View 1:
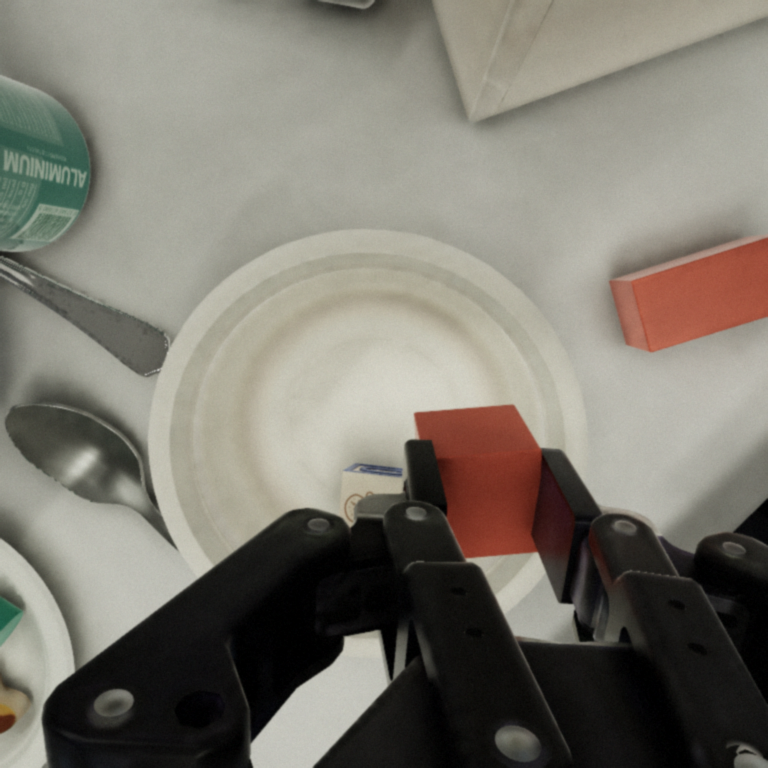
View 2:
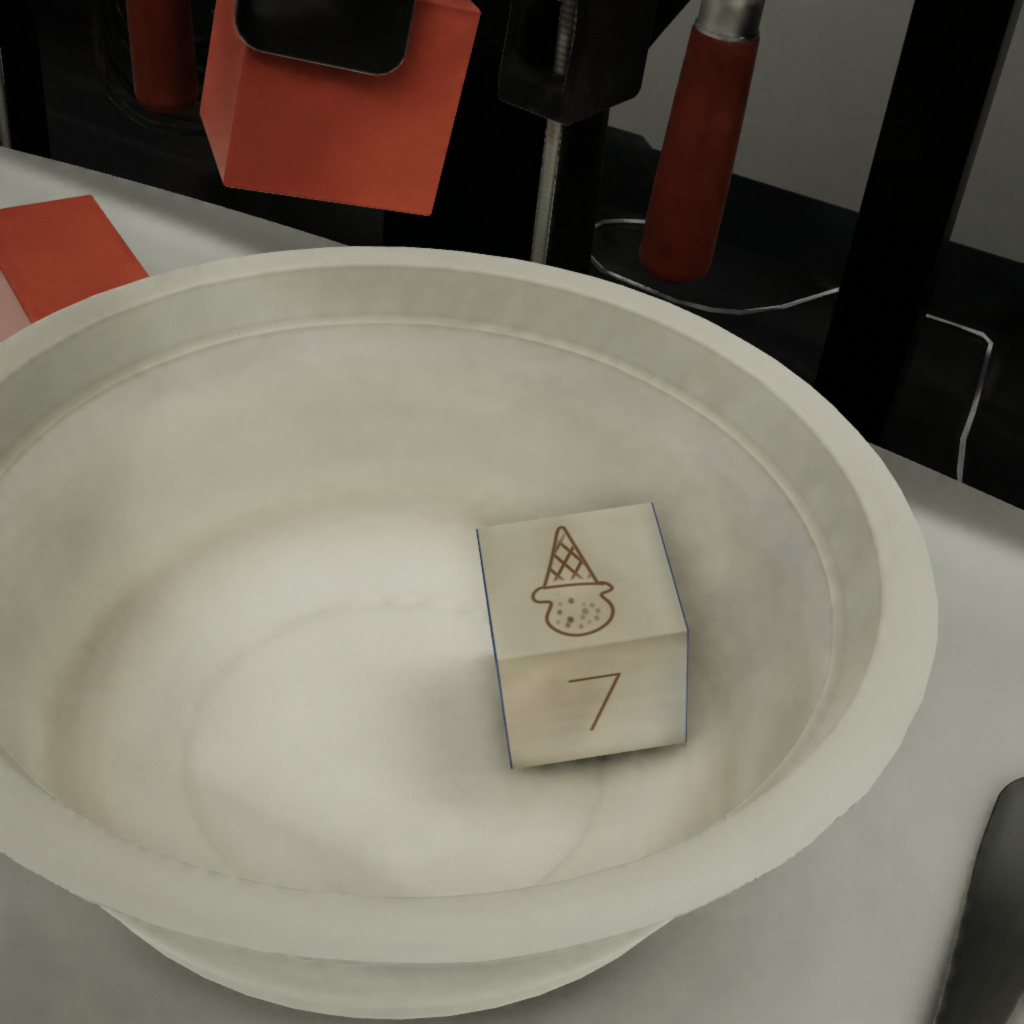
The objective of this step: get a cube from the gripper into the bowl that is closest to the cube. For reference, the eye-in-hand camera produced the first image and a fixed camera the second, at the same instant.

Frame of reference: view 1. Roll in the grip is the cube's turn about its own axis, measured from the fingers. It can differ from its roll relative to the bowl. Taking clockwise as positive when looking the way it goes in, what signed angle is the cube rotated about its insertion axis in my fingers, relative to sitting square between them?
-8°

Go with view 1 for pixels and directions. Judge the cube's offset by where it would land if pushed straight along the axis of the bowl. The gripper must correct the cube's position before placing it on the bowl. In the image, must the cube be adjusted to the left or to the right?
To the left

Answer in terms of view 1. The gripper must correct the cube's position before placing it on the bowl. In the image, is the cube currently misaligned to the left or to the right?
To the right

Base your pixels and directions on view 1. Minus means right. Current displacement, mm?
-32 mm

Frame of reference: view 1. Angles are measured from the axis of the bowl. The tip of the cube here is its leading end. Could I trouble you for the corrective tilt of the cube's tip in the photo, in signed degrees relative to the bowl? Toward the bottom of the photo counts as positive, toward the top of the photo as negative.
+12°

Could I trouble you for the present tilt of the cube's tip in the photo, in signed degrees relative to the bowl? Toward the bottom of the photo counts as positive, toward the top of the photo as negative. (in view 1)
-12°

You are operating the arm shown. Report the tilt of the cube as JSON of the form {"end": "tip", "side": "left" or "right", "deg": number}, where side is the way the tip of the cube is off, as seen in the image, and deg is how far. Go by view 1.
{"end": "tip", "side": "left", "deg": 5}

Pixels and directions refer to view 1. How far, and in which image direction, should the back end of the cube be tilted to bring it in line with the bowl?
5° to the left

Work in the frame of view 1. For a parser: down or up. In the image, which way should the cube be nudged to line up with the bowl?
down

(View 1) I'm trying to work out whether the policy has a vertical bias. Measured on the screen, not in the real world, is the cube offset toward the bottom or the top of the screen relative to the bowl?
Top

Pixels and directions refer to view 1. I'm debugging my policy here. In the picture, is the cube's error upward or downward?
Upward
